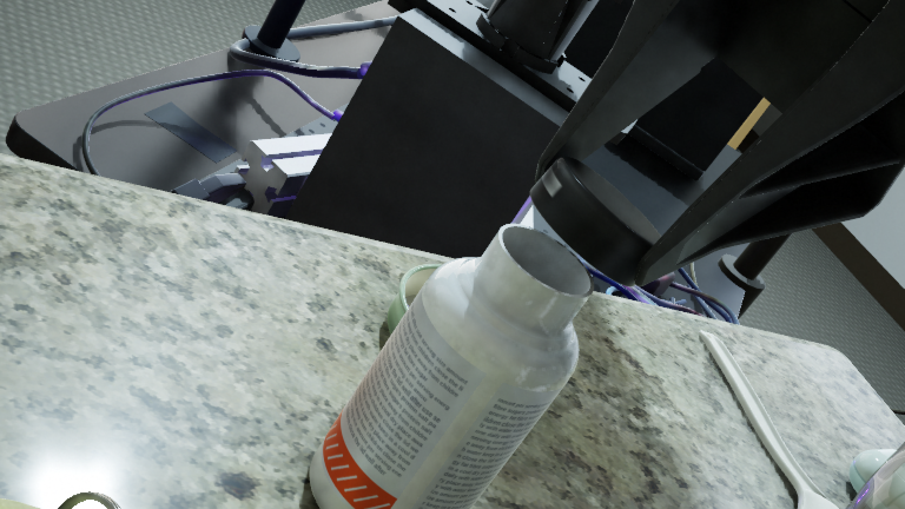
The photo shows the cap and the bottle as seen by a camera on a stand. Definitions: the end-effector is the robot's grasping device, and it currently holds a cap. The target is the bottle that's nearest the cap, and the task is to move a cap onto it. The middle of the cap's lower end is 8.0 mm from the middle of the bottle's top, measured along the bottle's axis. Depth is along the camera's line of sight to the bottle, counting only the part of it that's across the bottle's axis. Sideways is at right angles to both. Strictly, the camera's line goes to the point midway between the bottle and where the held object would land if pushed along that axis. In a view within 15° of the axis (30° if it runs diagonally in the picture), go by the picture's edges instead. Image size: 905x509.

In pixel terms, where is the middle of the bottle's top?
[546, 259]
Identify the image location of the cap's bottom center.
[582, 238]
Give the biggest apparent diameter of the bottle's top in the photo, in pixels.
113 px
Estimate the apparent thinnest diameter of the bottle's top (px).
45 px
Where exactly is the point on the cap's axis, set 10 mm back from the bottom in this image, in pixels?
[605, 212]
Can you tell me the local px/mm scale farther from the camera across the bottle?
1.4
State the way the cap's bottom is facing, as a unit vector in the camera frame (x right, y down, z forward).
[-0.64, 0.71, 0.29]
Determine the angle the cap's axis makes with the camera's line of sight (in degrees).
78°
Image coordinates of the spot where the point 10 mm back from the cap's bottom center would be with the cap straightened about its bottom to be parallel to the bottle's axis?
[601, 211]
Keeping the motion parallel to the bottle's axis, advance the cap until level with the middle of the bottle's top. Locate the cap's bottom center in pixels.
[567, 259]
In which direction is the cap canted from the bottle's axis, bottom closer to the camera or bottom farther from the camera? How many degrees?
closer, 10°
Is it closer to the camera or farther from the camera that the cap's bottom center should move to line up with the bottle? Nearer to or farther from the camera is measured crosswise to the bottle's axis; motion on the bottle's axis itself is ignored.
closer
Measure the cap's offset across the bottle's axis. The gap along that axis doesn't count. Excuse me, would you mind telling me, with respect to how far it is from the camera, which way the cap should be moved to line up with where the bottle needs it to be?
Nearer the camera
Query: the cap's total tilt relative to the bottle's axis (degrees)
12°
